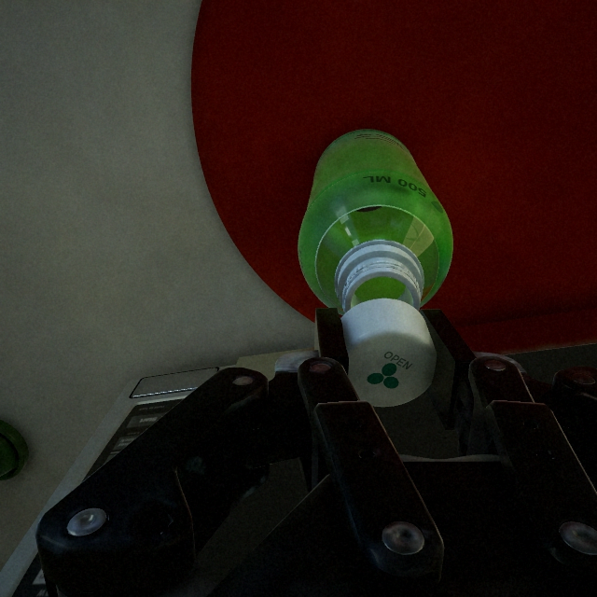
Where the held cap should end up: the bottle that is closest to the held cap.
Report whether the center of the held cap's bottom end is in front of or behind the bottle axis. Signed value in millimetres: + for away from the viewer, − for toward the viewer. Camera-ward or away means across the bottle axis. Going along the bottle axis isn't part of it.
5.4

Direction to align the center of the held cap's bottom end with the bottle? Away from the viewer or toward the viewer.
toward

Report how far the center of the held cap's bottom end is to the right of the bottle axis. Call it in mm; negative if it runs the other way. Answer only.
-2.0

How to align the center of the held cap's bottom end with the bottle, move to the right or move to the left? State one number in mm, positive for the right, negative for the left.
2.0

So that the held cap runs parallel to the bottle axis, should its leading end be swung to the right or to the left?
right

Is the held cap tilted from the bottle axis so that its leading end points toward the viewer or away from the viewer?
toward
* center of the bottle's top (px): (382, 305)
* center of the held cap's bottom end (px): (379, 336)
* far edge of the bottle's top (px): (386, 338)
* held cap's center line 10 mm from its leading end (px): (384, 355)
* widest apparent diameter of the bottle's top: 76 px
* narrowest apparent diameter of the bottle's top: 67 px
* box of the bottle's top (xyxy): [345, 271, 420, 338]
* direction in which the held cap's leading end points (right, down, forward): [-0.01, -0.53, 0.85]

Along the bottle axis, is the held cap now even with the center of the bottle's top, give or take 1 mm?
no
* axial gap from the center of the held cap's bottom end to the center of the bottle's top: 10.9 mm
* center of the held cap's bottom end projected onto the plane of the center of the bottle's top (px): (377, 320)
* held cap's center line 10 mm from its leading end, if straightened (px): (381, 351)
